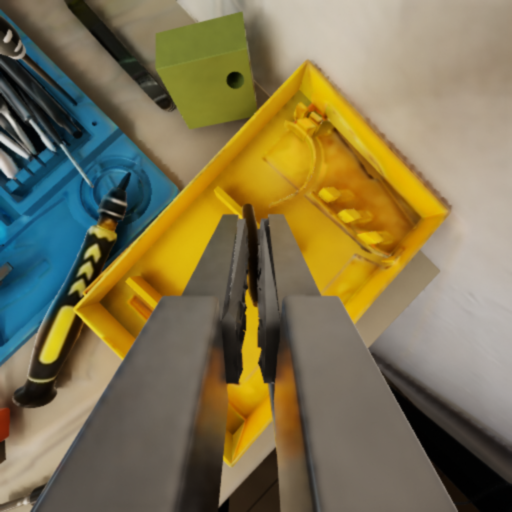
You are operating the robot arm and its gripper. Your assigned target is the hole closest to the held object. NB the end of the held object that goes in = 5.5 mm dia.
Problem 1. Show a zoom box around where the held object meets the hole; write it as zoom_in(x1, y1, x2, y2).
zoom_in(80, 0, 390, 310)
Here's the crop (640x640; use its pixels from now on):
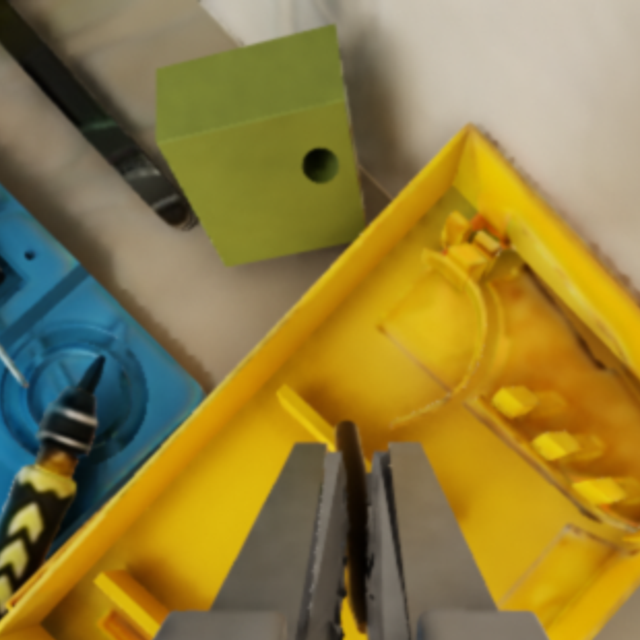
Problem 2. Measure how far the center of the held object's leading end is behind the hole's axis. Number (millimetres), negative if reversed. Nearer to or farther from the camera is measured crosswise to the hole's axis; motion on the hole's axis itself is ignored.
-3
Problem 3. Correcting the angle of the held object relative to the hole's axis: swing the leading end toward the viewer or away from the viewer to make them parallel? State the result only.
toward
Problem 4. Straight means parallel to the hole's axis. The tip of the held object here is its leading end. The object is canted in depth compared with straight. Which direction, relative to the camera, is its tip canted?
Away from the camera
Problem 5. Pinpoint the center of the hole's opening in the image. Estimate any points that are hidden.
(320, 166)
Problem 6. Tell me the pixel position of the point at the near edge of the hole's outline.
(318, 147)
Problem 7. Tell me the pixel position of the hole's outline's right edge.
(339, 164)
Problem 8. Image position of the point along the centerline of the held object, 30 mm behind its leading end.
(362, 554)
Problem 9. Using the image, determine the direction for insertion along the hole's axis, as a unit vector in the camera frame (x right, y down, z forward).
[-0.10, -0.97, 0.24]
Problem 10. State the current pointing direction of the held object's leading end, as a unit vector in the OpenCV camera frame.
[-0.11, -0.76, 0.64]
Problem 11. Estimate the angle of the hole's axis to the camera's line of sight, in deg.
39 deg
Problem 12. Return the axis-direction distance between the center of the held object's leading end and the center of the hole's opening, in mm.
67 mm
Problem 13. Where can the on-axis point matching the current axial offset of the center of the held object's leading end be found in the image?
(347, 435)
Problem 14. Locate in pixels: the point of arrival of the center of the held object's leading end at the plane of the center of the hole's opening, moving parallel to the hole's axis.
(318, 153)
